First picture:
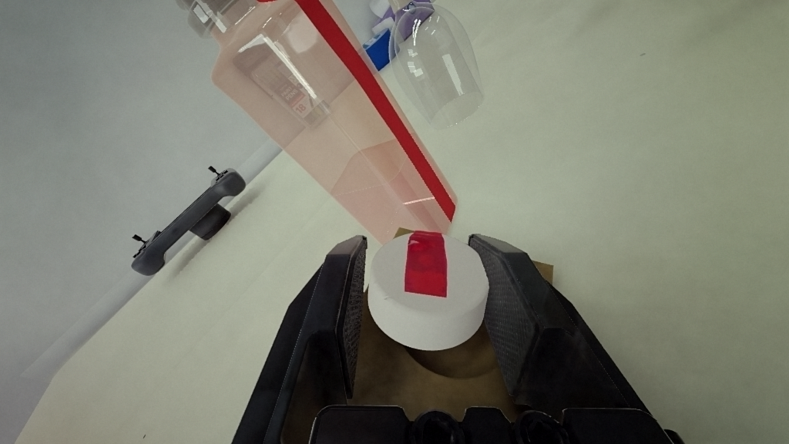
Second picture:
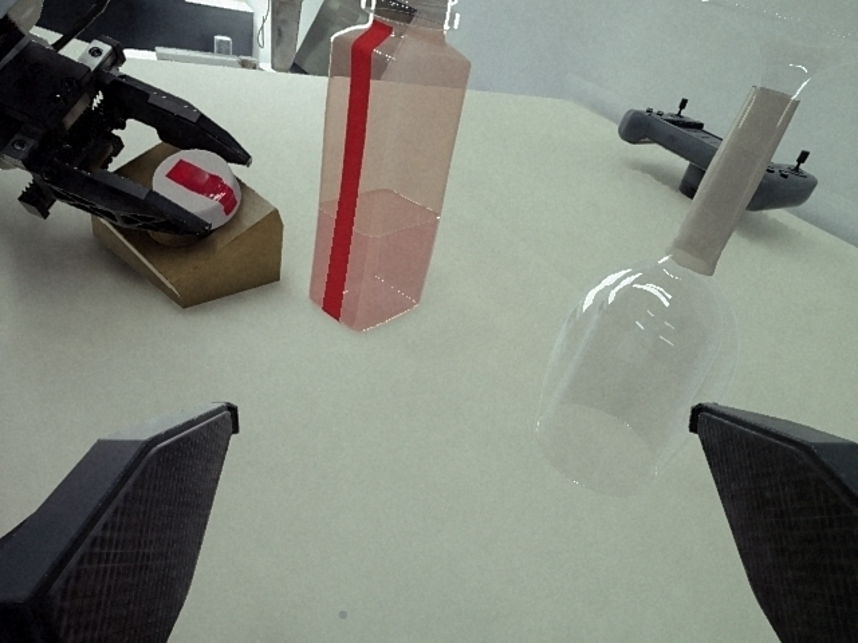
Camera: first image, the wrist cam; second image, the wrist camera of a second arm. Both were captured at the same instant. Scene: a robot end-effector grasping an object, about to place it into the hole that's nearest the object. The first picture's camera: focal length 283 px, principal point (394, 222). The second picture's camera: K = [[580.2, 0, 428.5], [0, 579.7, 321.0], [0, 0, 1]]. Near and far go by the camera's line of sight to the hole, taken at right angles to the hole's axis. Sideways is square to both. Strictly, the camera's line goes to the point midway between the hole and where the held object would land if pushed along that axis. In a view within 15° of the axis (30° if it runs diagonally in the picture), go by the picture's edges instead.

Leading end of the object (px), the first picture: (425, 296)
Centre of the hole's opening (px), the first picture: (453, 312)
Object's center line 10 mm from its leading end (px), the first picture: (428, 276)
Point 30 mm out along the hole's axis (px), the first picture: (460, 262)
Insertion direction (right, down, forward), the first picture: [0.09, 0.69, 0.72]
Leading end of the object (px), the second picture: (200, 197)
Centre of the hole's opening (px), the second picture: (186, 213)
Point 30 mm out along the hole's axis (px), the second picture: (161, 170)
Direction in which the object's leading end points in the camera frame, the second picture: [-0.11, 0.36, 0.92]
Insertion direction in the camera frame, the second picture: [0.03, 0.51, 0.86]
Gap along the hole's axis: 4 mm
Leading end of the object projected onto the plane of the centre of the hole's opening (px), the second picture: (203, 203)
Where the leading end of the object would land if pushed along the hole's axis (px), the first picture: (426, 302)
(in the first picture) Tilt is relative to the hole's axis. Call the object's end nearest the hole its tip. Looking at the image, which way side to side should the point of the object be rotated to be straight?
Right
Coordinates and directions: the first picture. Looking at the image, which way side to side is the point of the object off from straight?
Left
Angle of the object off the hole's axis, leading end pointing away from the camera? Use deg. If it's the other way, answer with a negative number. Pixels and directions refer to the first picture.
-11.7
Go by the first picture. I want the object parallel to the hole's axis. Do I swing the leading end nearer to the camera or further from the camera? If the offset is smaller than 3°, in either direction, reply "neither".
Further
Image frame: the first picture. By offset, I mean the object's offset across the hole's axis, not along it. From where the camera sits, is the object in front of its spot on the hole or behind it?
behind
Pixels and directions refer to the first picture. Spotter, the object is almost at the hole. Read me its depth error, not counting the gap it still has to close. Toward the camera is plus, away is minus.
-3 mm
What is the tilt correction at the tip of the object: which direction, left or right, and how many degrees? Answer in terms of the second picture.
Right, 1.9°
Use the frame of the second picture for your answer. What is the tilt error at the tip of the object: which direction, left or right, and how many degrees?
Left, 1.9°
